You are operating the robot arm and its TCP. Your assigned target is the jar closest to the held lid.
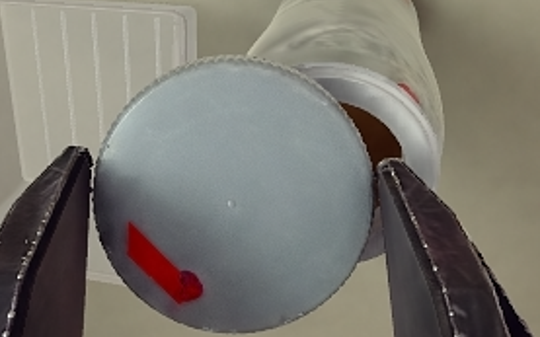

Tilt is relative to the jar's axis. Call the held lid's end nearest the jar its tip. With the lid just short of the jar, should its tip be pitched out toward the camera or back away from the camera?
Out toward the camera
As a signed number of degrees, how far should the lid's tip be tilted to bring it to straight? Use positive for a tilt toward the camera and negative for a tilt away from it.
+16.5°
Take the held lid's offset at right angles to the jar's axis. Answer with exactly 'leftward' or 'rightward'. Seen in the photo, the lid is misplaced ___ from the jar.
leftward
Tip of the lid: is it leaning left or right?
Left.
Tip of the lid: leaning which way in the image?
Left
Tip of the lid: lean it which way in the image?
Right
